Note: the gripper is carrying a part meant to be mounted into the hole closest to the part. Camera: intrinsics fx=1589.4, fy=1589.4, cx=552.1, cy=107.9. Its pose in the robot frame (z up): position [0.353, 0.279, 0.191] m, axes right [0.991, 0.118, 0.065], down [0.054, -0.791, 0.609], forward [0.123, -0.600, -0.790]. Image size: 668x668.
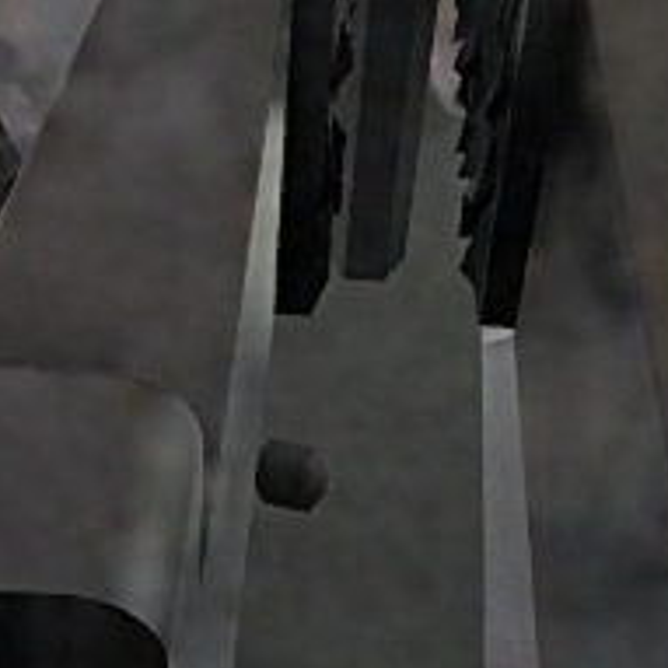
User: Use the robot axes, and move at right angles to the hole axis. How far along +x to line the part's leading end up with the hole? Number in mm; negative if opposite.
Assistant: 2.0

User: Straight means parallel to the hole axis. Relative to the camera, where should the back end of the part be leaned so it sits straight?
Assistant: Away from the camera

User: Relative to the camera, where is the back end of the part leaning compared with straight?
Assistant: Toward the camera

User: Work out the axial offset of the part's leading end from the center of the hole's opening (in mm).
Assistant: 31.4

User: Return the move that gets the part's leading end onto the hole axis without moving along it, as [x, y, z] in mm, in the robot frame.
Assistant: [2.0, -0.6, 2.2]

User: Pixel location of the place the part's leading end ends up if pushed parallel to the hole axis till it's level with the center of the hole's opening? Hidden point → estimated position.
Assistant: x=271, y=455

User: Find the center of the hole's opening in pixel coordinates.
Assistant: x=289, y=474

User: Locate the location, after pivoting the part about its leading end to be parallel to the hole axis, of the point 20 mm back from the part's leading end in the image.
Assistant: x=435, y=105

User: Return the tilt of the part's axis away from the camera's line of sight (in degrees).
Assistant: 40

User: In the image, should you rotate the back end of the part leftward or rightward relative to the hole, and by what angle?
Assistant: Rightward, 12°

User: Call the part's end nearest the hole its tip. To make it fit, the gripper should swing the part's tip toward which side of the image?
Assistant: Left

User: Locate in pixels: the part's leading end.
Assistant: x=365, y=255

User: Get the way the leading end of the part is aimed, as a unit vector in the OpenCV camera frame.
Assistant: [-0.15, 0.70, 0.69]
